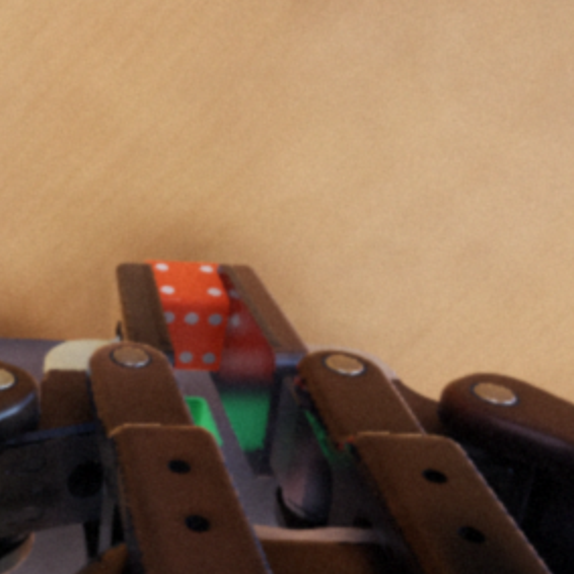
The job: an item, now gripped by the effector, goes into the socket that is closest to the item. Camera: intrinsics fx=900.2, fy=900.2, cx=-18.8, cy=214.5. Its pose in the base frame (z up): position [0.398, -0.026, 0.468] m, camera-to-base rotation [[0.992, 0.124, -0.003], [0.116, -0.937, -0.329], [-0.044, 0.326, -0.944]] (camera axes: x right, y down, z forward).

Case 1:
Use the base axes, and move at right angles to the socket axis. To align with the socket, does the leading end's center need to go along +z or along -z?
+z
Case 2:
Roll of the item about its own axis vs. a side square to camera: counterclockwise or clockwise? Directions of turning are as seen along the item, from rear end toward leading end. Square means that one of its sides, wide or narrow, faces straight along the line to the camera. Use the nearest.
counterclockwise
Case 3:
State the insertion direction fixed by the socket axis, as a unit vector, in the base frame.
[0.09, -1.00, 0.00]
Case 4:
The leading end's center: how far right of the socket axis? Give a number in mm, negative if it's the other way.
0.4
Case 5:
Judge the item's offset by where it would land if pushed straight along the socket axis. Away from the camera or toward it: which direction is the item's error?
Away from the camera.
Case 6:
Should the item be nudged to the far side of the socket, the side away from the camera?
No
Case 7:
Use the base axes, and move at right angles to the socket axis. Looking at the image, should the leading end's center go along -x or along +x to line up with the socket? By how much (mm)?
-x, 1.3 mm
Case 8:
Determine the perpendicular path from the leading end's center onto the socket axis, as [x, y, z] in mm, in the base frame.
[-1.3, -0.1, 4.3]
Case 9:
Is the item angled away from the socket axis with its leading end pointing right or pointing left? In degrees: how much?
left, 1 degree
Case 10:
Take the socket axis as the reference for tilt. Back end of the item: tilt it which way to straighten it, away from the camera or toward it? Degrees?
Away from the camera, 7°
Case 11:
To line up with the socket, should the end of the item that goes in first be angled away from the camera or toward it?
toward
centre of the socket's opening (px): [167, 419]
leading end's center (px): [177, 349]
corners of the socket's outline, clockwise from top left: [120, 395], [202, 399], [218, 445], [130, 441]
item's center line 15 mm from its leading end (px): [187, 280]
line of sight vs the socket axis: 59 degrees
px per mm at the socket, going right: 5.4
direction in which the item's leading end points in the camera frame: [-0.02, 0.90, 0.44]
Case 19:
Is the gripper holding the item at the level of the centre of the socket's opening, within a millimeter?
no
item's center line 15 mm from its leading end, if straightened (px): [186, 276]
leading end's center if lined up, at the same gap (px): [174, 359]
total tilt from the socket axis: 7 degrees
